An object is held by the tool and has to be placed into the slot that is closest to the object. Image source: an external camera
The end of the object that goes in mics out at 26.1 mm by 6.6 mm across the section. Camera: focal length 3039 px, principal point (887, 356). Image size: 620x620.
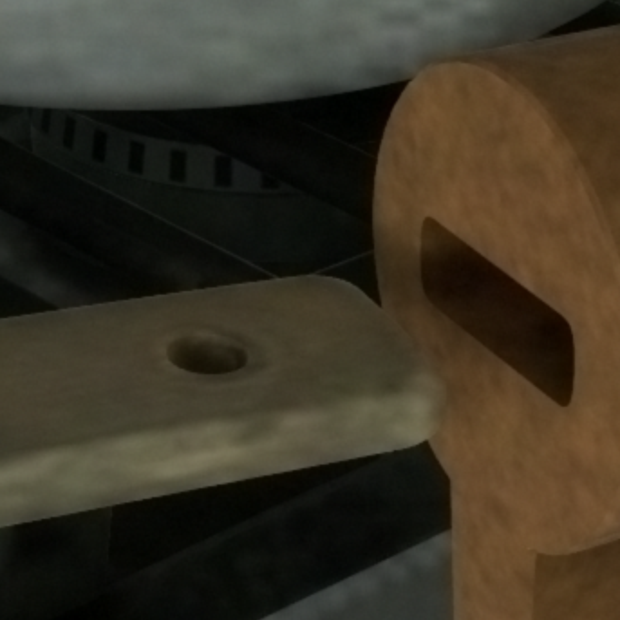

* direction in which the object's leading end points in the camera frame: [0.81, -0.16, 0.56]
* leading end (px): (405, 351)
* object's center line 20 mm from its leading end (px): (208, 384)
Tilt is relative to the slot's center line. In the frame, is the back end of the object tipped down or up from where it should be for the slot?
up
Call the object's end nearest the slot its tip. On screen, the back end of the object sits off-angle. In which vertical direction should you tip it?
Down
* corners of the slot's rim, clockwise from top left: (420, 208), (576, 326), (572, 416), (419, 294)
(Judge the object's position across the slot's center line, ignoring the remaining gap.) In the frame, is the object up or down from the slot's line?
It's down from the line in the frame.
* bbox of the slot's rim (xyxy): [419, 208, 576, 416]
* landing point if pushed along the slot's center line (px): (497, 328)
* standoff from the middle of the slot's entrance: 10.2 mm
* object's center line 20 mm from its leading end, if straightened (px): (212, 399)
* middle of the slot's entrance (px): (494, 309)
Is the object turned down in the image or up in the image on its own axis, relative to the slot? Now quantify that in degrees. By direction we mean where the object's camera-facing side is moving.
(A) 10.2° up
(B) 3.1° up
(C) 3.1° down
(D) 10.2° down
C
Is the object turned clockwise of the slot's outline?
Yes.
